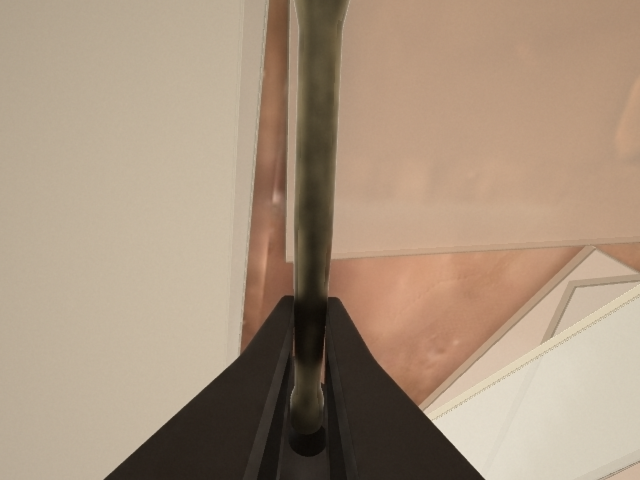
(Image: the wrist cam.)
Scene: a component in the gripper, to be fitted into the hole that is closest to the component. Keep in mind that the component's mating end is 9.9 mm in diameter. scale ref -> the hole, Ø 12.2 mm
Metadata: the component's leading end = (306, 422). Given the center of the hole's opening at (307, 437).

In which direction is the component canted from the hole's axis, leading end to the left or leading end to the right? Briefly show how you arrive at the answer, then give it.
Leading end at (306, 422)
50 mm back along its center line: (311, 278)
If it were straight, that would be at (317, 291)
The difference has a component of 6.9 px to the left
At about 3.93 px/mm, that's 6.9 / 3.93 = 1.8 mm
Its tail end leans asin(1.8 / 50) = 2° that way, so its leading end points to the right
=> right

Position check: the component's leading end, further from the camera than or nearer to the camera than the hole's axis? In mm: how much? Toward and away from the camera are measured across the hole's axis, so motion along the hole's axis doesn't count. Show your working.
Leading end at (306, 422), hole at (307, 437)
Gap along the axis ≈ 5.0 mm
Pushed straight in, it lands at (305, 432)
Its miss has a component of 4.8 px further from the camera
Scale that way ≈ 2.94 px/mm
Offset = 4.8 / 2.94 = 1.6 mm
=> further, 1.6 mm

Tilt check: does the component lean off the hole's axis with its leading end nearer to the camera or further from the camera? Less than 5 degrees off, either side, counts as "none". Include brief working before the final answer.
If it were straight, the component would be seen about 36° from end-on
It's seen about 43° from end-on
Its tail end leans 43 - 36 = 7° further from the camera, so its leading end points nearer to the camera
=> nearer

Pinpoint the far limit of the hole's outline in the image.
(309, 420)

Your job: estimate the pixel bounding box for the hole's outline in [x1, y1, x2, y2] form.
[288, 420, 327, 456]

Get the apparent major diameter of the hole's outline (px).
40 px

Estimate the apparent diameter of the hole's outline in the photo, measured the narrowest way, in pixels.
37 px

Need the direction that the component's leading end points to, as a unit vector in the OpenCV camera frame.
[-0.04, 0.93, 0.37]

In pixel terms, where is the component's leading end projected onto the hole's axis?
(308, 427)
